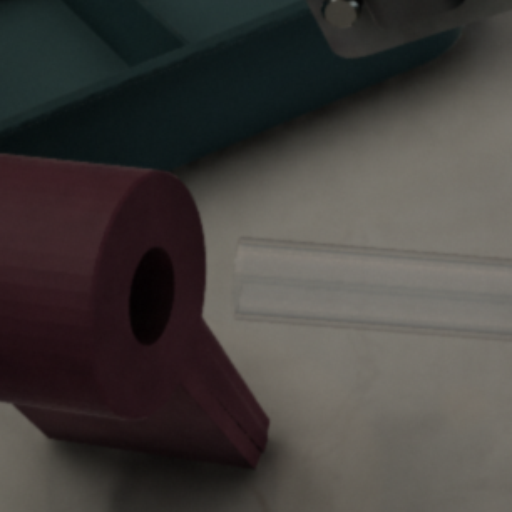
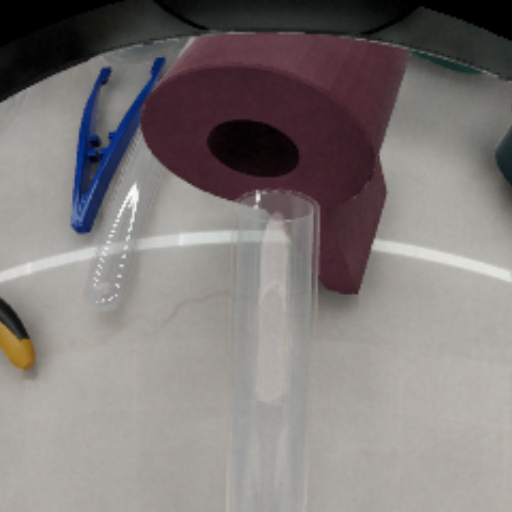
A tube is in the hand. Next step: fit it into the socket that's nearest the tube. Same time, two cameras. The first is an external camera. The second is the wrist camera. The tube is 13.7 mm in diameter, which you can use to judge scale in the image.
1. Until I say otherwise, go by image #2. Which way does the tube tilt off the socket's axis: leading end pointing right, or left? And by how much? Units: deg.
Left, 16°

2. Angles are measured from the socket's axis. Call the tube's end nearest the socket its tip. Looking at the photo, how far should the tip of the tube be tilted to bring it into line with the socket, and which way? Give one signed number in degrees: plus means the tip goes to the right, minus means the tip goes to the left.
16°

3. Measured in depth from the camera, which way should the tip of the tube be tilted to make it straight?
Away from the camera

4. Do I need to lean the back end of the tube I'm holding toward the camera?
Yes.
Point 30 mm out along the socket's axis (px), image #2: [194, 285]
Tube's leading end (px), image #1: [237, 278]
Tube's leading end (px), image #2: [276, 206]
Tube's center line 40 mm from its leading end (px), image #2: [268, 439]
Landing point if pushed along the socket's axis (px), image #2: [295, 159]
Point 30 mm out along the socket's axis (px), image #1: [321, 317]
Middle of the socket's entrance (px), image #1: [152, 296]
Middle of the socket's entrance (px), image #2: [252, 150]
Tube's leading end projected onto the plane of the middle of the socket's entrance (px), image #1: [171, 270]
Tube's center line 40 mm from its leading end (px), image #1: [480, 297]
